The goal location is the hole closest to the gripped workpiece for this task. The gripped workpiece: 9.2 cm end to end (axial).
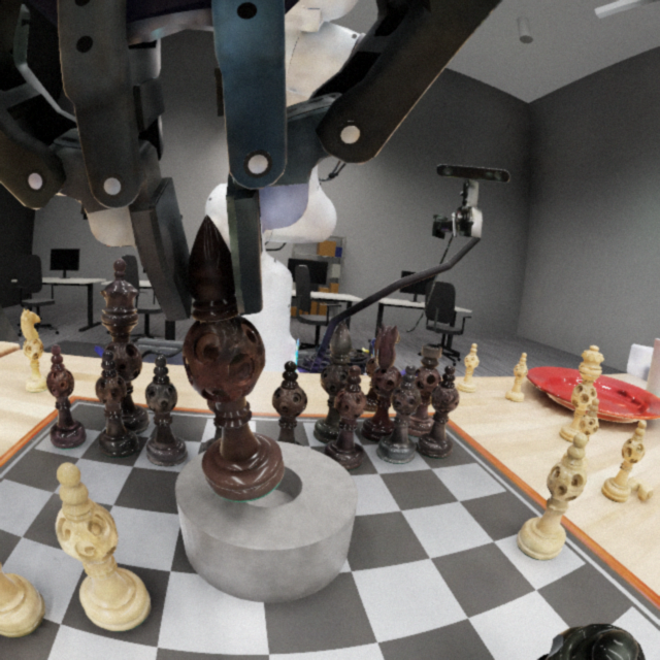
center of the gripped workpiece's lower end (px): [245, 474]
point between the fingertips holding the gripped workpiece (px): [215, 295]
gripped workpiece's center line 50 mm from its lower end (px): [221, 349]
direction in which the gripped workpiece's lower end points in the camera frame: [0.04, 0.96, 0.29]
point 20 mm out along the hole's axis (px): [267, 444]
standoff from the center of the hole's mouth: 14.4 mm
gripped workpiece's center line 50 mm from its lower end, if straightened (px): [247, 345]
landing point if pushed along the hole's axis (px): [245, 503]
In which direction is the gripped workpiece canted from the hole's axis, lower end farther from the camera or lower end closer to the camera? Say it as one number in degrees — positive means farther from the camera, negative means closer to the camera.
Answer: 5
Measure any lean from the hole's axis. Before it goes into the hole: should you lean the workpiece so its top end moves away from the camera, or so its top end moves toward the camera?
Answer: away
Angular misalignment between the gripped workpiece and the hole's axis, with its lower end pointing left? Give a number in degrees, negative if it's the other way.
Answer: -9
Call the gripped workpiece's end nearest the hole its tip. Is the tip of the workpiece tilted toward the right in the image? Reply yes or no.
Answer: yes
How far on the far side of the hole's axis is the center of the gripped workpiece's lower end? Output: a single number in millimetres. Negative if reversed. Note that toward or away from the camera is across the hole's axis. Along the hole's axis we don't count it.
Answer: -14.3
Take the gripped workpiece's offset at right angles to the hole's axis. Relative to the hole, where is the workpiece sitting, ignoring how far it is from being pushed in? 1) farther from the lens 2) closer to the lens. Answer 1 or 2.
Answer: 2
